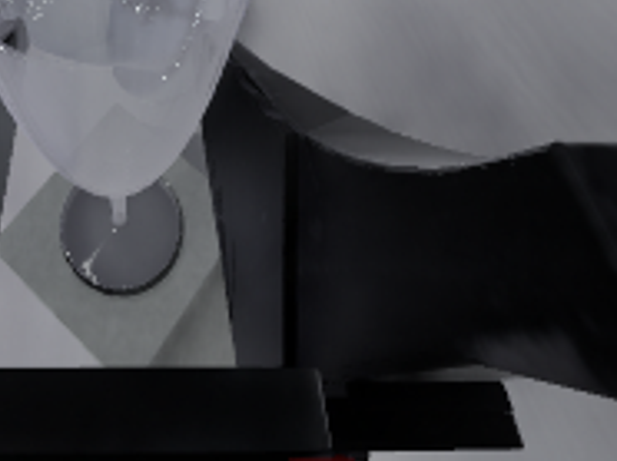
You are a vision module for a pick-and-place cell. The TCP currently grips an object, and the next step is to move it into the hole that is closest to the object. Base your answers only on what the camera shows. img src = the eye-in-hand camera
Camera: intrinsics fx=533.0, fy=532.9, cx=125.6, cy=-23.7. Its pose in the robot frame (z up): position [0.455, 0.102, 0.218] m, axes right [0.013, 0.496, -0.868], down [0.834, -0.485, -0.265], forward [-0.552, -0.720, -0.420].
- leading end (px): (120, 220)
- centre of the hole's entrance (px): (121, 224)
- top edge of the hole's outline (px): (122, 160)
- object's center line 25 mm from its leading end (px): (119, 206)
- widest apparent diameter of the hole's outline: 136 px
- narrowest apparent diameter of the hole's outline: 124 px
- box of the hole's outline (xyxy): [59, 161, 183, 296]
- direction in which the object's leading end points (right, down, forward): [0.01, 0.61, 0.80]
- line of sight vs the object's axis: 13°
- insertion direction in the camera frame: [0.00, 0.55, 0.83]
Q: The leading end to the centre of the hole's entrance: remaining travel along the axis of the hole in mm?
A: Hard to tell when looking along the axis: roughly 0 to 19 mm. A look from the side would help.
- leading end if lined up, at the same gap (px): (121, 223)
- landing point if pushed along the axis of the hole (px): (120, 221)
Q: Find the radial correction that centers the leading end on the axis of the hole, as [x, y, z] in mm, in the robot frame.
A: [1.1, 0.4, -0.7]
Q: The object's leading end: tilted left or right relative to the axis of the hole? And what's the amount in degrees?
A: 1° right
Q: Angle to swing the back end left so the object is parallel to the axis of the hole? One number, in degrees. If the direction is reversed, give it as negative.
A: -1
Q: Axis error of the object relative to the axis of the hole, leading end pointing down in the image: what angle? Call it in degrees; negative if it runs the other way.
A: 4
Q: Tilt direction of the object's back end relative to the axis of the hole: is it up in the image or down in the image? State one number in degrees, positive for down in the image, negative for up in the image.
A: -4
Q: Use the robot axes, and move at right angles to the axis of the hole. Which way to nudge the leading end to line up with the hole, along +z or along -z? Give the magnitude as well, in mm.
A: 0.7 mm -z
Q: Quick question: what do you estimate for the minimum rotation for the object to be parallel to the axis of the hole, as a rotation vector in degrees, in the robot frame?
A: [-1, 2, -3]
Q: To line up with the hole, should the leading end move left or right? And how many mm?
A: 0.9 mm right
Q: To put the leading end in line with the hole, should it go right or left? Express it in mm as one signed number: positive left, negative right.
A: -0.9
